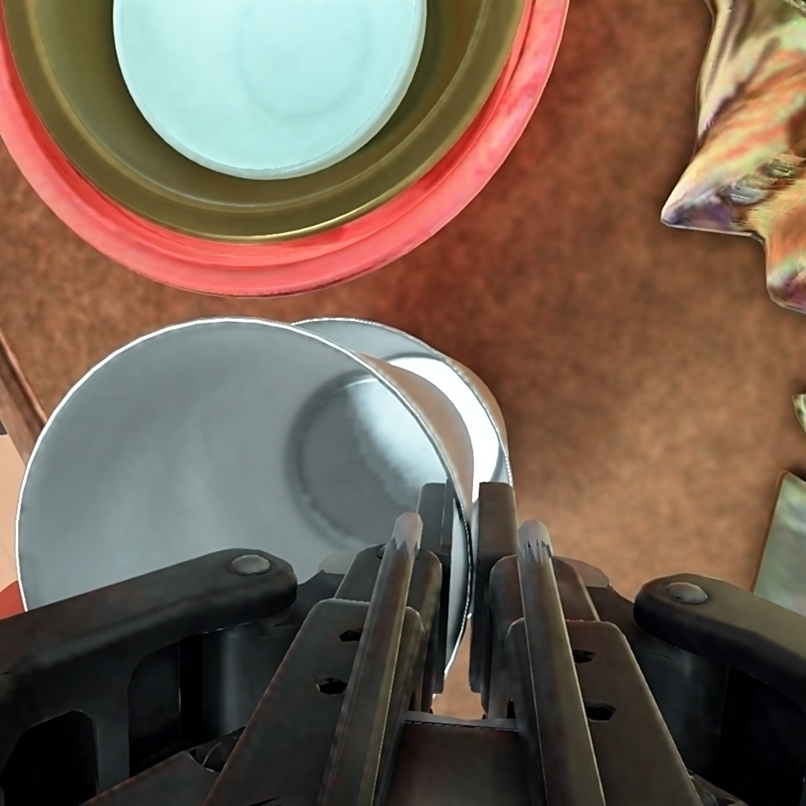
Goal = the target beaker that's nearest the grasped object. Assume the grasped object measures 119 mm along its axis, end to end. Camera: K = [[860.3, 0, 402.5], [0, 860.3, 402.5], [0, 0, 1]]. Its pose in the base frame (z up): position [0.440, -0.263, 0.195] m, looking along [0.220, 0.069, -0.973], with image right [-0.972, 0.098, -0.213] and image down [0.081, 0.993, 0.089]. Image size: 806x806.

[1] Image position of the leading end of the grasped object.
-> (379, 460)

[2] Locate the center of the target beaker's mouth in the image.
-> (334, 496)

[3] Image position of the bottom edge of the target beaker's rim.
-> (335, 666)

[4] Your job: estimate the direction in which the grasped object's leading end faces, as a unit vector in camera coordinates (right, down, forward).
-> [0.18, -0.07, 0.98]

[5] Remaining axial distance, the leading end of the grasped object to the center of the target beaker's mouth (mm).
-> 5.6 mm

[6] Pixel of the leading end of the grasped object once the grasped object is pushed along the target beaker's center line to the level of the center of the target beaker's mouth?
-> (383, 457)

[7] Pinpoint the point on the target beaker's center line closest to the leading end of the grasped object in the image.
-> (329, 500)

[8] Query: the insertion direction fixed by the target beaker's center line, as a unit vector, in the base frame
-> [0.00, 0.00, -1.00]

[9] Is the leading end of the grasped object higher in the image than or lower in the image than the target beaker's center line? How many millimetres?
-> Higher, 12.8 mm

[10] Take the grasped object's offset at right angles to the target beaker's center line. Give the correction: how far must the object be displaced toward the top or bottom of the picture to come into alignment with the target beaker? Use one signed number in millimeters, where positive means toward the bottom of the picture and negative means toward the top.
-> +12.8 mm

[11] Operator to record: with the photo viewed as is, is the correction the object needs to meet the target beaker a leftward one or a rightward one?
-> Leftward

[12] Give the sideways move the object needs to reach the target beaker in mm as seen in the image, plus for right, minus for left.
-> -15.9 mm

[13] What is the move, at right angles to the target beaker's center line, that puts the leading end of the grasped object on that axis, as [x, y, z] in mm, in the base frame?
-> [17.1, 11.1, 0.0]

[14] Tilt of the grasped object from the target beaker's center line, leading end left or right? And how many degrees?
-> Left, 2°

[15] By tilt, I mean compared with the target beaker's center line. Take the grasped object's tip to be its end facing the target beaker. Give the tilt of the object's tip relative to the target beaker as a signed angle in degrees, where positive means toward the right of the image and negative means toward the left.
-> -2°

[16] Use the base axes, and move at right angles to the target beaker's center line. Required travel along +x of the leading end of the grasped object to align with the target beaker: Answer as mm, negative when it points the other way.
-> 17.1

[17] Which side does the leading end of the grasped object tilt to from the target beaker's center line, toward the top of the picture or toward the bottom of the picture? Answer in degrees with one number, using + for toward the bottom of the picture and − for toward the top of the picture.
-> 1

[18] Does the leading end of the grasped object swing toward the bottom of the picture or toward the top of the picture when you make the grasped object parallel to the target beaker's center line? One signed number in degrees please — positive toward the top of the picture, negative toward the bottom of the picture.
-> 1
